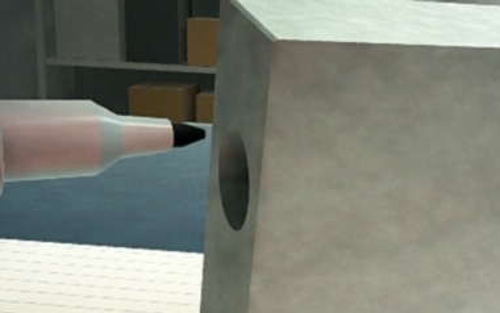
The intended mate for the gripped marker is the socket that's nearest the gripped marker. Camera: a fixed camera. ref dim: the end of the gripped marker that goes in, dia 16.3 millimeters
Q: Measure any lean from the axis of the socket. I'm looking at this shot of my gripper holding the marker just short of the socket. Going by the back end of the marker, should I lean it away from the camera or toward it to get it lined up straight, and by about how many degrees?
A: Away from the camera, 4°

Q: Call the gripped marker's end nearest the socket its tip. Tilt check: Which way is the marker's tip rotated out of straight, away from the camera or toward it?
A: The tip is rotated 4° away from the camera.

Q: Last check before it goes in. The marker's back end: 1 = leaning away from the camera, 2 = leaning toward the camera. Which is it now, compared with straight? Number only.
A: 2

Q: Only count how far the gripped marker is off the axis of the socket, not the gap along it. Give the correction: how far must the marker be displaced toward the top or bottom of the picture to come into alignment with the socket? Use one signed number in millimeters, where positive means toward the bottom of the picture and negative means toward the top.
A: +7.7 mm

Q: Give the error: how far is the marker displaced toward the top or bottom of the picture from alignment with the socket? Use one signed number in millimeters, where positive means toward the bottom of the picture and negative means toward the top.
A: -7.7 mm

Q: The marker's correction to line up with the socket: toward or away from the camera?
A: Away

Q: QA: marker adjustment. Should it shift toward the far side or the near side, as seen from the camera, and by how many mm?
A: Far side, 5.8 mm
